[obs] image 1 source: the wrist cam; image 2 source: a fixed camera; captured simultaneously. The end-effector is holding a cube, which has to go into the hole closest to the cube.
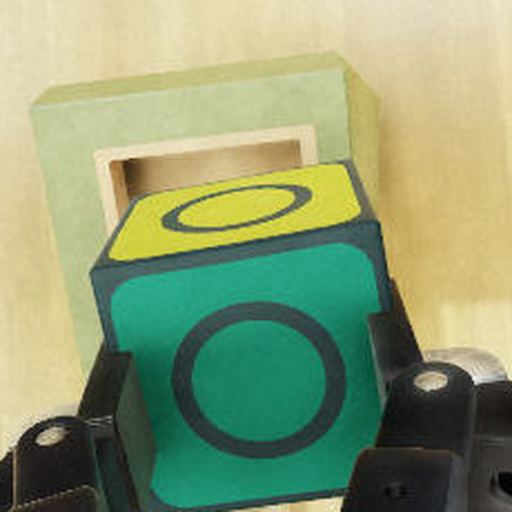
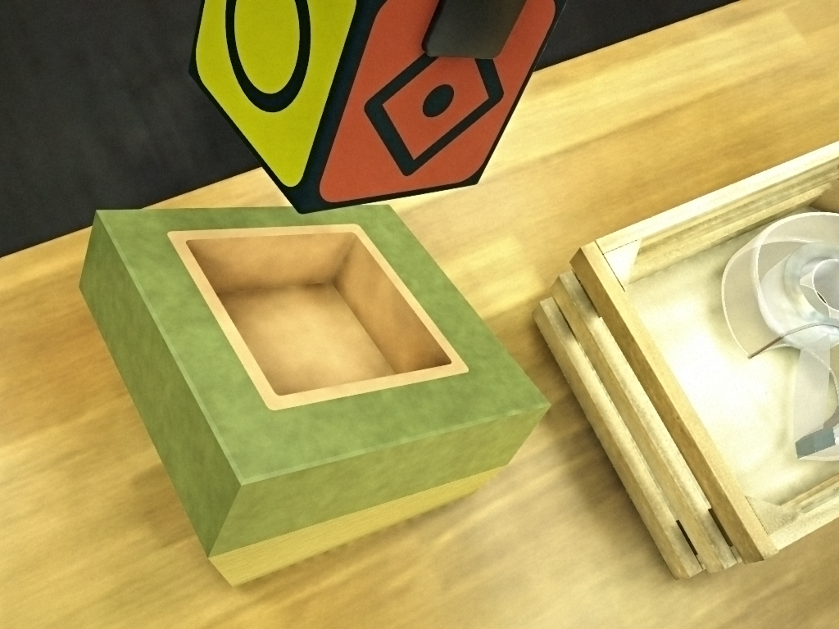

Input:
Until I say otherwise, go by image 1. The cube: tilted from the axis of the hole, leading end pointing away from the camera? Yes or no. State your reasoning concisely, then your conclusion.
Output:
If it were straight, the cube would be seen about 25° from end-on
It's seen about 20° from end-on
Its rear end leans 25 - 20 = 5° toward the camera, so its leading end points away from the camera
Answer: Yes

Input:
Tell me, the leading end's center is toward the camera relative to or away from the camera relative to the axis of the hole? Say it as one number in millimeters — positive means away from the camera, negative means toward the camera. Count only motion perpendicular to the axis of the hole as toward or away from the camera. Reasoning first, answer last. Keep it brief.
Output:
Image 1: leading end at (261, 280), hole at (216, 239)
Image 2: leading end at (335, 131), hole at (321, 302)
Let g be the gap along the axis, d the offset away from image 1's camera, and s the offset to the right in image 1
s ≈ 12.3 mm
In image 1 it looks 9.0 mm out along the axis: 0.38 g + 0.92 d - 0.06 s = 9.0
In image 2 it looks 39.4 mm out along the axis: 0.8 g + 0.35 d + 0.49 s = 39.4
Solving: g = 45.3 mm, d = -8.1 mm
Answer: -8.1

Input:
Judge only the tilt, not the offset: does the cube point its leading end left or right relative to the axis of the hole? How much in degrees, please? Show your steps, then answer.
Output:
Leading end at (261, 280)
50 mm back along its center line: (256, 370)
If it were straight, that would be at (265, 392)
The difference has a component of 9.5 px left
At about 5.28 px/mm, that's 9.5 / 5.28 = 1.8 mm
Its rear end leans asin(1.8 / 50) = 2° that way, so its leading end points right
Answer: 2 deg right

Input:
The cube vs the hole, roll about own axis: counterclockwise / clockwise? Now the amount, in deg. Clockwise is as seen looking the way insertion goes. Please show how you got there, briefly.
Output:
Across its leading end, its midline runs from (154, 297) to (371, 262)
Matched to the hole, that would run from (153, 290) to (372, 269)
So it's rolled about 4° counterclockwise
Answer: 4 deg counterclockwise

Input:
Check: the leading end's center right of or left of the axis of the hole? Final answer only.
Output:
Right

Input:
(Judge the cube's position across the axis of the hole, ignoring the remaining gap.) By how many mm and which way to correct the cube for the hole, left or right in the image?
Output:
12.3 mm left
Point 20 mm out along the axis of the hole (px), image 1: (214, 267)
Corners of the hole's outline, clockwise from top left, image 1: (107, 160), (302, 138), (320, 314), (138, 332)
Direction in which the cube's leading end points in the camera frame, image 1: [0.09, -0.23, 0.97]
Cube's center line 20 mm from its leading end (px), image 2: (358, 58)
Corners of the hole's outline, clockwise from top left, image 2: (183, 239), (354, 231), (453, 363), (277, 397)
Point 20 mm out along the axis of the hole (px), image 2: (346, 246)
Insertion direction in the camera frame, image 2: [-0.40, 0.72, 0.57]
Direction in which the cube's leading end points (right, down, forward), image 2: [-0.33, 0.69, 0.64]
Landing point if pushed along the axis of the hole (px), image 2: (278, 271)
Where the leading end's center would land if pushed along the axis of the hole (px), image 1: (258, 214)

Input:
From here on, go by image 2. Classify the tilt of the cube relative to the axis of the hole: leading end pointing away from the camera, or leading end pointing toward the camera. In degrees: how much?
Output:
5 deg away

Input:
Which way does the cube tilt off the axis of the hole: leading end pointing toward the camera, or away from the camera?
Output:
Away

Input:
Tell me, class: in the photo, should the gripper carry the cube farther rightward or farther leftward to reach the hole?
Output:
It should carry it farther rightward.

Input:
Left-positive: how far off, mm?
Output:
13.9 mm

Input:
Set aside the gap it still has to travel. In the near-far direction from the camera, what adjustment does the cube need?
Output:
Move it nearer the camera.

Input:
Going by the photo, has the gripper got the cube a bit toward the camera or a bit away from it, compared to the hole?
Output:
A bit away from the camera, 5.5 mm.
